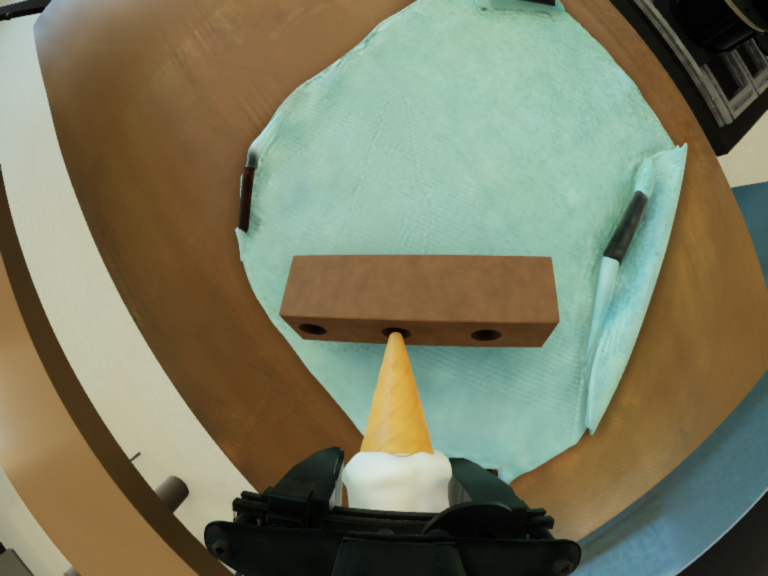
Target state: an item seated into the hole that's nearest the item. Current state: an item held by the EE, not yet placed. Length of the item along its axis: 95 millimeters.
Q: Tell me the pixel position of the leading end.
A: (395, 332)
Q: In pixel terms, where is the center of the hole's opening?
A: (396, 333)
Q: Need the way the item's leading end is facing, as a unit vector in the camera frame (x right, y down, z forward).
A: [0.00, -0.86, 0.51]
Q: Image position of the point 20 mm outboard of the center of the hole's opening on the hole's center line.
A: (392, 375)
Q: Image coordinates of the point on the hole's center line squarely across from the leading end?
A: (395, 338)
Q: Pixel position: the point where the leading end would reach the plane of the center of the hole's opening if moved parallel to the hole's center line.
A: (396, 327)
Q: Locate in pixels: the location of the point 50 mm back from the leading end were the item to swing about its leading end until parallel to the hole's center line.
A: (384, 447)
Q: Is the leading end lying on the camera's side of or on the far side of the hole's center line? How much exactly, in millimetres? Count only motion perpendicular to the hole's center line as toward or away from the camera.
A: camera's side, 7.6 mm
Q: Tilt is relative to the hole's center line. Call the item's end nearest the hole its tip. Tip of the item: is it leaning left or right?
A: Left.
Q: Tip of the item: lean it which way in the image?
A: Right
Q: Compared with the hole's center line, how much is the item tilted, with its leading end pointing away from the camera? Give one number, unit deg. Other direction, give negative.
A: 3
